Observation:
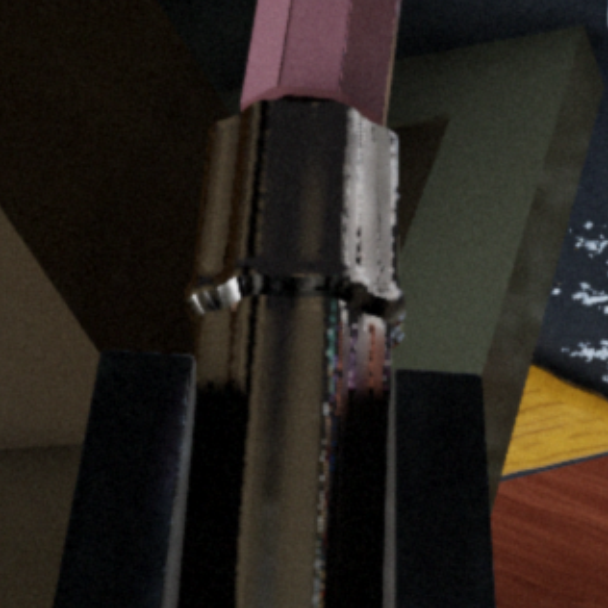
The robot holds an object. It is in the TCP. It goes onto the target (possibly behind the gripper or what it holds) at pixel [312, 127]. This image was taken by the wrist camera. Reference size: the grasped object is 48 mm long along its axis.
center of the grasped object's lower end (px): (303,151)
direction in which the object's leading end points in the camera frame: [0.01, -0.93, 0.37]
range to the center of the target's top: 13.2 cm
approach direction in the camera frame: [0.10, -0.92, 0.37]
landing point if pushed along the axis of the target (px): (310,103)
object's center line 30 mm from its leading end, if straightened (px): (254,484)
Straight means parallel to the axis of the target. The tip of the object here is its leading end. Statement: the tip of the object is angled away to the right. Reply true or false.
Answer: false
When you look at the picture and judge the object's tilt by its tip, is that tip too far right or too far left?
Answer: The tip is too far left.
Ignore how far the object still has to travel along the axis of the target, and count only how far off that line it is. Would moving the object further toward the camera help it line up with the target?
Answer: No
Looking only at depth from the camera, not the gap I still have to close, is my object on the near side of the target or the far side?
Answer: It's on the near side.
